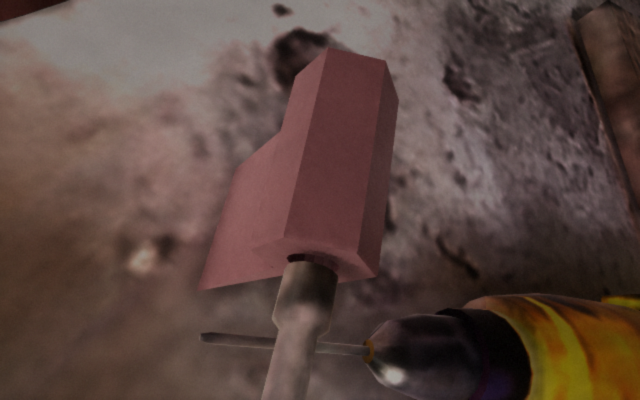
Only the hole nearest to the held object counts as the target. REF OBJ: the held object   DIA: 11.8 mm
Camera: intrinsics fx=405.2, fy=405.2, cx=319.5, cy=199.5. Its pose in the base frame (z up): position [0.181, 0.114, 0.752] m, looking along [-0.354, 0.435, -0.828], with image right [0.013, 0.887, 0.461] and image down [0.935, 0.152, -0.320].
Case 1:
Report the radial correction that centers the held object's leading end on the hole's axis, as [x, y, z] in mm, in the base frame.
[0.4, 1.7, -4.3]

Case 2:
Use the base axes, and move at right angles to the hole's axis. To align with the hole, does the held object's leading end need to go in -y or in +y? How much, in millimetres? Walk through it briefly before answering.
Move right ≈ -0.2 mm, along [0.20, 0.89, 0.40]
Move away from the camera ≈ 4.6 mm, along [0.09, 0.39, -0.92]
y: -0.2 × 0.89 + 4.6 × 0.39 = 1.6 mm
So: +y, 1.6 mm

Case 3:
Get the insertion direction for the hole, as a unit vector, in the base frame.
[-0.98, 0.22, 0.00]

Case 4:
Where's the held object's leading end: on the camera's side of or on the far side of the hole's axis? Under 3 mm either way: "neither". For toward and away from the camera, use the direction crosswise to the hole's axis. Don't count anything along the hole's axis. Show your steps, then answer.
Leading end at [311, 274], hole at [313, 263]
Gap along the axis ≈ 4.0 mm
Pushed straight in, it lands at [315, 257]
Its miss has a component of 6.2 px towards the camera
Scale that way ≈ 1.34 px/mm
Offset = 6.2 / 1.34 = 4.6 mm
So: camera's side

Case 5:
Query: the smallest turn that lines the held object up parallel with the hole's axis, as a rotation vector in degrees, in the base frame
[2, 7, 5]

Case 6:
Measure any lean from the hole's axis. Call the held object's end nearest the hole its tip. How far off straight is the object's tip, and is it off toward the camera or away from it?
9°, away from the camera

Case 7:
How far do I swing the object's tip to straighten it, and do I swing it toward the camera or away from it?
9°, toward the camera

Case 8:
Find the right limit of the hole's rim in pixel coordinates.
[339, 268]

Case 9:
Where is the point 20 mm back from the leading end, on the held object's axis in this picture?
[290, 369]

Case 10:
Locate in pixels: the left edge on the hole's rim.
[286, 258]

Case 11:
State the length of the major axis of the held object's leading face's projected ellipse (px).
54 px

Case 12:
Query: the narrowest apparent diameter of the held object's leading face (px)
23 px

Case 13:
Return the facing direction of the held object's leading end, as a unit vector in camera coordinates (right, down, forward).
[0.19, -0.80, 0.57]
